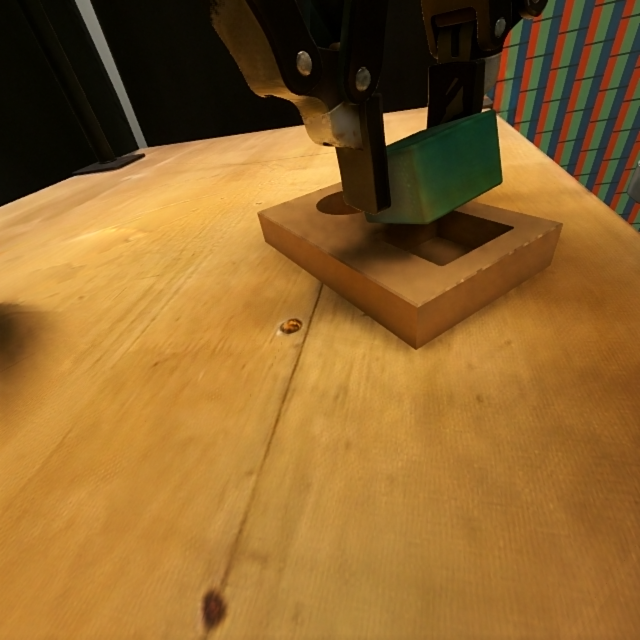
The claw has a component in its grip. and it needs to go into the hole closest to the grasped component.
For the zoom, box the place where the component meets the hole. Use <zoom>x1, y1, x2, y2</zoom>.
<zoom>320, 50, 620, 350</zoom>
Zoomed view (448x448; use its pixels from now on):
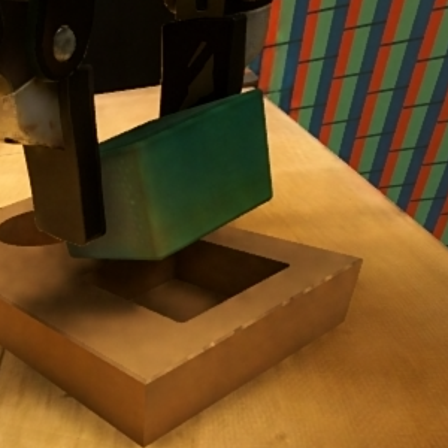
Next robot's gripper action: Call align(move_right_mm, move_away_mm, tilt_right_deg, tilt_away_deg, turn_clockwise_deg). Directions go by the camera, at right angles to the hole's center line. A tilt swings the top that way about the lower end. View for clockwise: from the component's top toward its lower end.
align(4.6, -1.6, 13, -6, -1)
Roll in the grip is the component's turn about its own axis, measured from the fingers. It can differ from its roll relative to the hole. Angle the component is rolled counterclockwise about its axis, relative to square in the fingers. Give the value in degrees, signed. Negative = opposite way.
-1
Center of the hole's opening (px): (179, 271)
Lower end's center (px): (164, 231)
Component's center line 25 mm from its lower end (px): (145, 133)
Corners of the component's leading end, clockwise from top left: (68, 259), (167, 208), (276, 199), (160, 263)
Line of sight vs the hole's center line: 65°
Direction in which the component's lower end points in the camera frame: [0.34, 0.83, 0.45]
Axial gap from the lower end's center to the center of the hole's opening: 11.1 mm
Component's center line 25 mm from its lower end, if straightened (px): (169, 129)
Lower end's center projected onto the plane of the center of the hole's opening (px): (162, 269)
